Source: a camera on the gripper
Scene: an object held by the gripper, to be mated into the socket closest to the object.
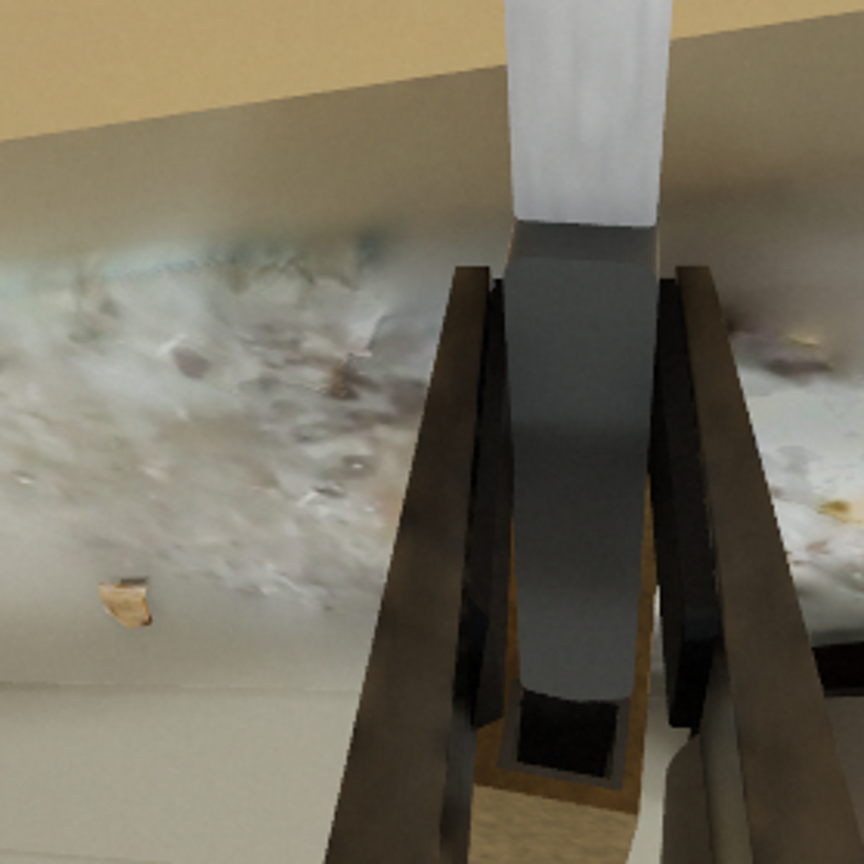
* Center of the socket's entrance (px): (565, 732)
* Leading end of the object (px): (579, 663)
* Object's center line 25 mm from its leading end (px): (580, 583)
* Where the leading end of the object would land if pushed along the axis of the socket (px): (566, 749)
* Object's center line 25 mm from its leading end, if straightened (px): (590, 584)
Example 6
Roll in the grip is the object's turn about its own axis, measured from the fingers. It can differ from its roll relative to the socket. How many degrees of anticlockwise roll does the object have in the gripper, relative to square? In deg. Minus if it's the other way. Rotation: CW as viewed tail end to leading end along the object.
-5
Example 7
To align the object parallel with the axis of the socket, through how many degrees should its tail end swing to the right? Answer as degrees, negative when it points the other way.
4
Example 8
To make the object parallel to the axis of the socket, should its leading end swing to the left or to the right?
Left
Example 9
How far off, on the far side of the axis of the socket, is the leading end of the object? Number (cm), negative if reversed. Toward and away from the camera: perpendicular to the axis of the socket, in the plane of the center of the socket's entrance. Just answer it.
-0.29
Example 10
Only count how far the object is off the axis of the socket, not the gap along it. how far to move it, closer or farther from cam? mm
farther, 2.9 mm
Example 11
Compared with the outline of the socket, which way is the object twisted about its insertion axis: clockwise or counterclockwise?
It's twisted counterclockwise.
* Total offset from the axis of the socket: 0.30 cm
